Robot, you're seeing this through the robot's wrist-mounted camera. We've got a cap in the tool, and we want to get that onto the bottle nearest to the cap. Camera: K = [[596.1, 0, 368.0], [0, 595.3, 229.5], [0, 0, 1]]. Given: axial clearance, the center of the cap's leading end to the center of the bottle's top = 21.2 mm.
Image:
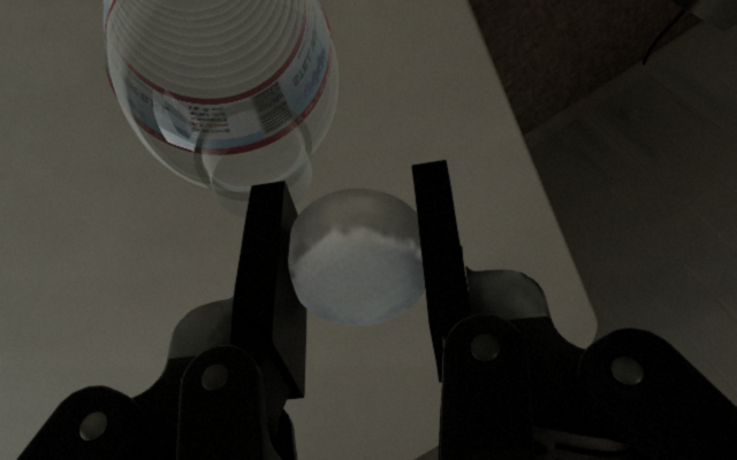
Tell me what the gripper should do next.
Tilt the cap's tail end 16° right and 9° to the far side, pivoting on its leading end. Shift the cap 14.1 mm left and 7.6 mm to the near side. Then guide it straight on.
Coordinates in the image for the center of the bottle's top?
(263, 180)
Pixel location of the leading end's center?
(358, 242)
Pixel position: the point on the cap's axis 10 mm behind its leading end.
(358, 275)
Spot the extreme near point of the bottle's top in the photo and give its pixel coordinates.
(245, 140)
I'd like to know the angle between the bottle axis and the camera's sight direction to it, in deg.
38°
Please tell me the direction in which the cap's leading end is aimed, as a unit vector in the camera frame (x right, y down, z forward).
[-0.02, -0.62, 0.78]
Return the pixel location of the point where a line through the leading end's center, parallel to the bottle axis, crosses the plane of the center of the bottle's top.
(330, 182)
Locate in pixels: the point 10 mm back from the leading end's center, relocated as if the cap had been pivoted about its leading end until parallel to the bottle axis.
(373, 276)
